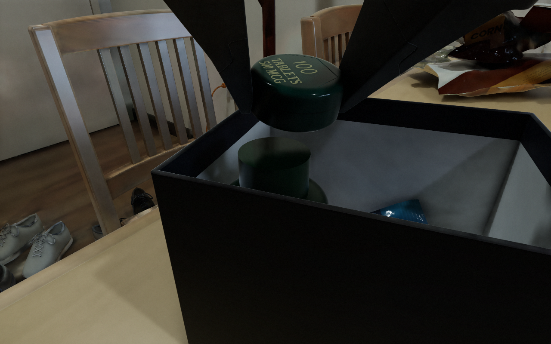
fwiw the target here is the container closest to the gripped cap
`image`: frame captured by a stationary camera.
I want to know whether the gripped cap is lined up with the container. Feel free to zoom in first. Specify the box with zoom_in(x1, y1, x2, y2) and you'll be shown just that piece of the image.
zoom_in(190, 50, 360, 220)
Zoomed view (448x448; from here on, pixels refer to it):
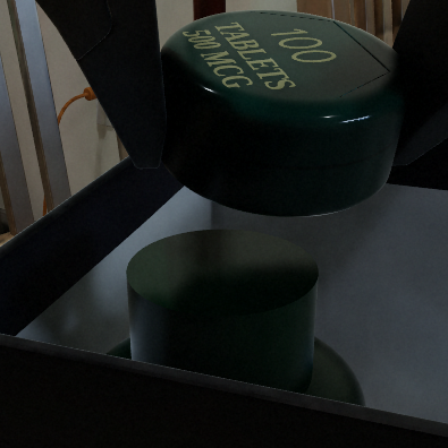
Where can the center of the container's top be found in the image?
[222, 268]
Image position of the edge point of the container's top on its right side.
[319, 270]
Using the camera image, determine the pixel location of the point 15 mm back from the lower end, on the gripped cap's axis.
[284, 71]
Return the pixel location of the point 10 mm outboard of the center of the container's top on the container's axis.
[222, 211]
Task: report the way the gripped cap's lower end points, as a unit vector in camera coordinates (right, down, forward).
[-0.08, 0.75, 0.65]
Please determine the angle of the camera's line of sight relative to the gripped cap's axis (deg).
60°
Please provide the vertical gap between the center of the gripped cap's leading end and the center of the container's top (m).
0.014 m
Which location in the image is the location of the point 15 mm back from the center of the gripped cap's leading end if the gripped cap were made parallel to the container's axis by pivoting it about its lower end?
[277, 64]
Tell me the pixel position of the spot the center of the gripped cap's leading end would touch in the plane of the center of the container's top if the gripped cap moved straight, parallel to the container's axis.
[271, 226]
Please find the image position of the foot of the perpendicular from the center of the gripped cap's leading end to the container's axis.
[222, 189]
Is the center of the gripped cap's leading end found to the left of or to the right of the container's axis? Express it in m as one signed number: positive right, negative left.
0.008
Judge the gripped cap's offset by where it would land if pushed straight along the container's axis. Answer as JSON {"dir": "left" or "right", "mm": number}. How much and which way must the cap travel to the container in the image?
{"dir": "left", "mm": 8}
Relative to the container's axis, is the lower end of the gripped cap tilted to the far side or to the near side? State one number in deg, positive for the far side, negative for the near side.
10
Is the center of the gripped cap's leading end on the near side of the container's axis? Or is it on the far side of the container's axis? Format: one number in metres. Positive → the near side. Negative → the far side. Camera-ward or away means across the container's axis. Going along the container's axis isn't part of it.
-0.017
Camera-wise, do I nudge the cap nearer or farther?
nearer
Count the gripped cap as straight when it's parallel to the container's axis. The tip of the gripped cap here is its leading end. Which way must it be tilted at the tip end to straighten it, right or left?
right
